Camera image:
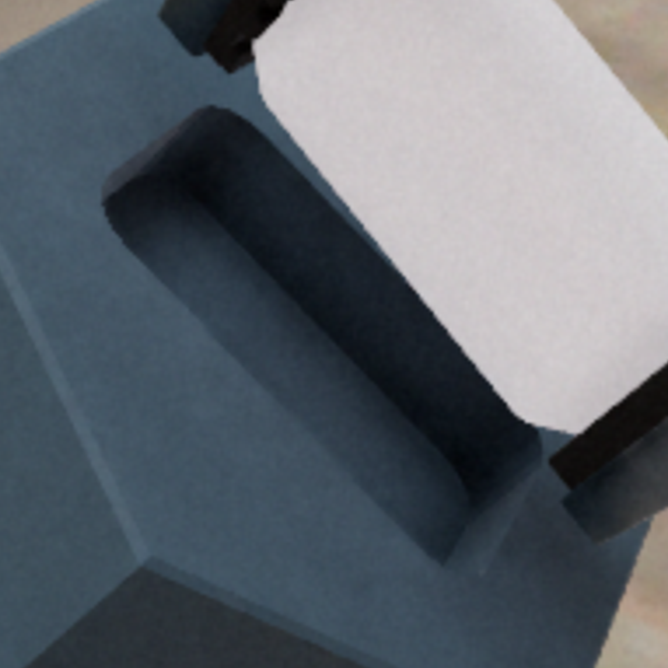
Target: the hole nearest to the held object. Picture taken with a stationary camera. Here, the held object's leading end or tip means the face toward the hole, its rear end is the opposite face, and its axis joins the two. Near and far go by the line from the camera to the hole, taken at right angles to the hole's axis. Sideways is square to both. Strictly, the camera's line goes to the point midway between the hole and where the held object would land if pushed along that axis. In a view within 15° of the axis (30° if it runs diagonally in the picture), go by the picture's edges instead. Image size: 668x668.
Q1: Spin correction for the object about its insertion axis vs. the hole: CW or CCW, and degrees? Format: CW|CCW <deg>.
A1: CCW 12

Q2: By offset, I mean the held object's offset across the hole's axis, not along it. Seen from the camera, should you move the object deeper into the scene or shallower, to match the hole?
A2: Shallower

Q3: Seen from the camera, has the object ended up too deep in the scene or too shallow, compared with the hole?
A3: Too deep
